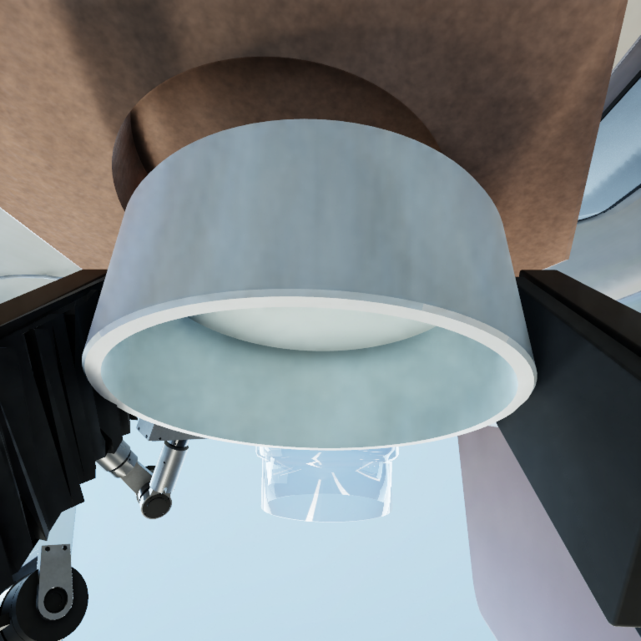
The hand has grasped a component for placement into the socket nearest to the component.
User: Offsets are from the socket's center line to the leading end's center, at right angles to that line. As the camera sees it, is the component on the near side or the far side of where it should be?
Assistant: the near side
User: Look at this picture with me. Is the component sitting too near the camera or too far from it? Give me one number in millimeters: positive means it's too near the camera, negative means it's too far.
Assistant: +7.0 mm
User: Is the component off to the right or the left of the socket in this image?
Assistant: The right
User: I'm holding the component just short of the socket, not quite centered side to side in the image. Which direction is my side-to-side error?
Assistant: Rightward.
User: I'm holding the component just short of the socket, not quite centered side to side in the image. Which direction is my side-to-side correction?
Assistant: Leftward.
